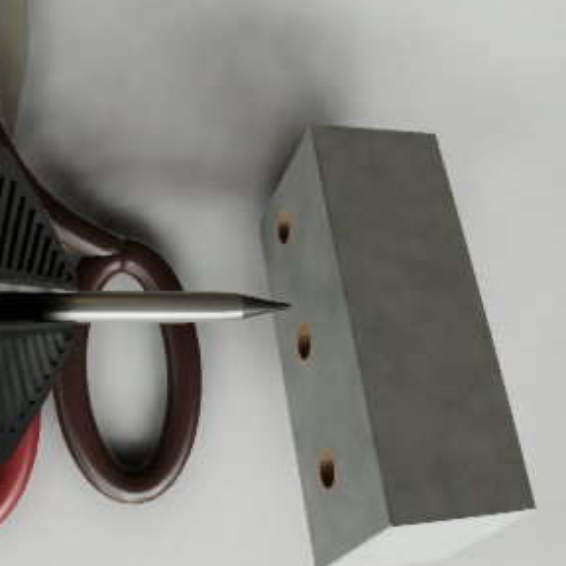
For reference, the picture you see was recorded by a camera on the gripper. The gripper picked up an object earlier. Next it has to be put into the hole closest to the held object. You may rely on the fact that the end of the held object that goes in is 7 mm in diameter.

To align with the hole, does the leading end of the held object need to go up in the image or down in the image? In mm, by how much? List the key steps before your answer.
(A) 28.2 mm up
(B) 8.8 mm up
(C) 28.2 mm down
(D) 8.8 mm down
Leading end at (290, 306), hole at (304, 341)
Gap along the axis ≈ 1.8 mm
Pushed straight in, it lands at (297, 306)
Its miss has a component of 35.6 px up in the image
Scale that way ≈ 4.05 px/mm
Offset = 35.6 / 4.05 = 8.8 mm
=> D
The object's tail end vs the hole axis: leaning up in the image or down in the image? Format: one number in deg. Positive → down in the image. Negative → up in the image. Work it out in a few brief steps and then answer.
Leading end at (290, 306)
50 mm back along its center line: (92, 306)
If it were straight, that would be at (89, 304)
The difference has a component of 2.5 px down in the image
At about 4.32 px/mm, that's 2.5 / 4.32 = 0.6 mm
Its tail end leans asin(0.6 / 50) = 1° that way, so its leading end points up in the image
=> 1
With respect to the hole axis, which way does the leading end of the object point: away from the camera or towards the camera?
away
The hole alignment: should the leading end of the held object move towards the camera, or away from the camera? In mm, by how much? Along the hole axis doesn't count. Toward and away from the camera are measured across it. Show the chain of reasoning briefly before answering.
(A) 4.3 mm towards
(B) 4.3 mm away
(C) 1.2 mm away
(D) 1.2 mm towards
Leading end at (290, 306), hole at (304, 341)
Gap along the axis ≈ 1.8 mm
Pushed straight in, it lands at (297, 306)
Its miss has a component of 6.1 px away from the camera
Scale that way ≈ 1.41 px/mm
Offset = 6.1 / 1.41 = 4.3 mm
=> A
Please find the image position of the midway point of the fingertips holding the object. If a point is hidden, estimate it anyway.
(19, 306)
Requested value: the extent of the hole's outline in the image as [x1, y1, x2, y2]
[297, 323, 310, 360]
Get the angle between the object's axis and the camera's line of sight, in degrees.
65°
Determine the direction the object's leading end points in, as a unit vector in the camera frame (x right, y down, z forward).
[0.90, 0.03, 0.44]
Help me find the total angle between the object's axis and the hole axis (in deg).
5°
